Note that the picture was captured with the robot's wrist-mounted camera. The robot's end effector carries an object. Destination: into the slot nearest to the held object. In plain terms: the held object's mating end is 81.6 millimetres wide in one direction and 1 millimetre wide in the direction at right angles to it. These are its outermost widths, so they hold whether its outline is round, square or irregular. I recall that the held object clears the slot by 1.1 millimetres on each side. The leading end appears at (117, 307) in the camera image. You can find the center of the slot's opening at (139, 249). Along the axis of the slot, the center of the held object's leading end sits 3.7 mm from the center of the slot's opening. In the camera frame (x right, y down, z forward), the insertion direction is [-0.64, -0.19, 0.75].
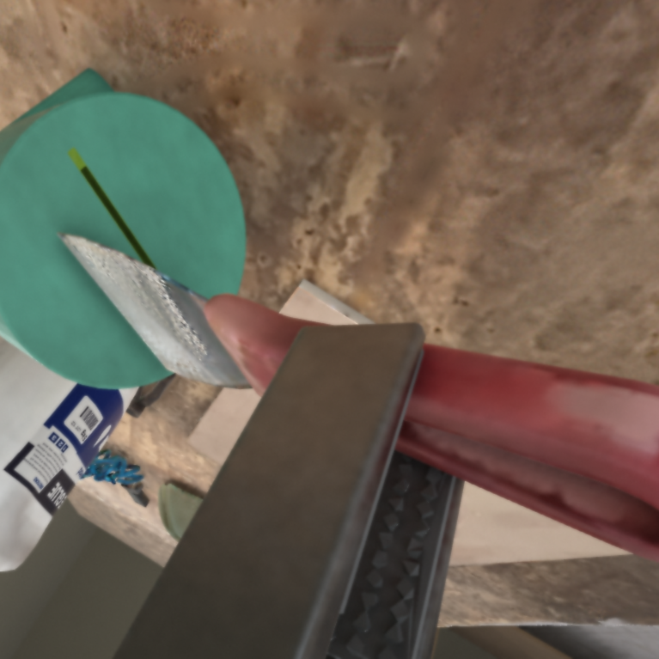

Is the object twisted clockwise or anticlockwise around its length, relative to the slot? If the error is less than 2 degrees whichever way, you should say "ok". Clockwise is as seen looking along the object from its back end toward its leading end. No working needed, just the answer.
ok
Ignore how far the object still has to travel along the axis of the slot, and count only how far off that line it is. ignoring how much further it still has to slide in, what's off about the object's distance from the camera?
it's too close
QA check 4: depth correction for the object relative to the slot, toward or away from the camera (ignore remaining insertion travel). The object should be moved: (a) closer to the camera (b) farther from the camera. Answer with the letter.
b
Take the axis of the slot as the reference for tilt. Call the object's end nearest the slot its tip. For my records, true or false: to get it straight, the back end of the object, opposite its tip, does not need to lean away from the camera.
False
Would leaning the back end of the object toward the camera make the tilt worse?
Yes
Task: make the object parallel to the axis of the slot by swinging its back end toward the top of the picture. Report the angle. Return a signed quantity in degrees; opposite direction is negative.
-1
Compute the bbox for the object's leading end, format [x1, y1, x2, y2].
[56, 232, 168, 369]
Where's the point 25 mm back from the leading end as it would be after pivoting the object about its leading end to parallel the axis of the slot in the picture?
(147, 317)
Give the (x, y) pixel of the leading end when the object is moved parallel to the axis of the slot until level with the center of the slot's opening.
(114, 306)
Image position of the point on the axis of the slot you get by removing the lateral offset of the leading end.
(143, 250)
